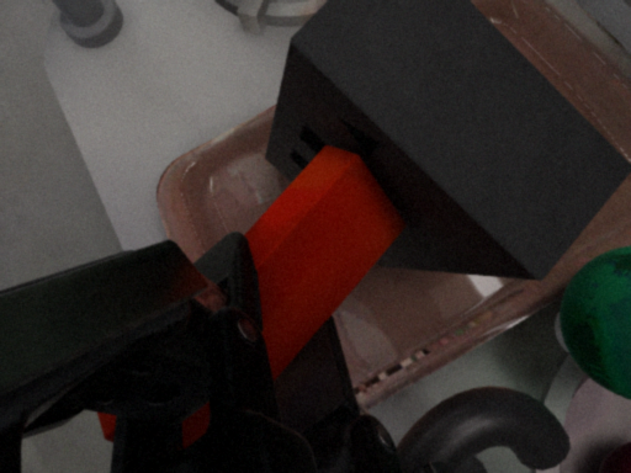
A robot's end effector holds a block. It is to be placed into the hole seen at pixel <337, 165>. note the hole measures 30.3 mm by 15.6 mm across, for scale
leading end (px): (368, 185)
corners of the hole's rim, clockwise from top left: (304, 123), (381, 196), (367, 202), (298, 136)
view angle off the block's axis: 74°
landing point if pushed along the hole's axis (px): (374, 178)

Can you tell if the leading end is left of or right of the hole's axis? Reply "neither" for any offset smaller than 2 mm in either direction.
right

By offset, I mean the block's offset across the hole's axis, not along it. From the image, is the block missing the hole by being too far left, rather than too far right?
No

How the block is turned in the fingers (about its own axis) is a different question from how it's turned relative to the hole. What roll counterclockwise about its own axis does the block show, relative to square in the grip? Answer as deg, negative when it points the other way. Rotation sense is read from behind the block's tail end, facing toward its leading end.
-11

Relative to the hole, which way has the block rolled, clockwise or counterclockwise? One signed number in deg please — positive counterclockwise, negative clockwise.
-33

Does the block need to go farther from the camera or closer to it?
Farther from the camera, by 15.1 mm.

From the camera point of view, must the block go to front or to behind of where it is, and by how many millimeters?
To behind, 15.1 mm
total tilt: 1°
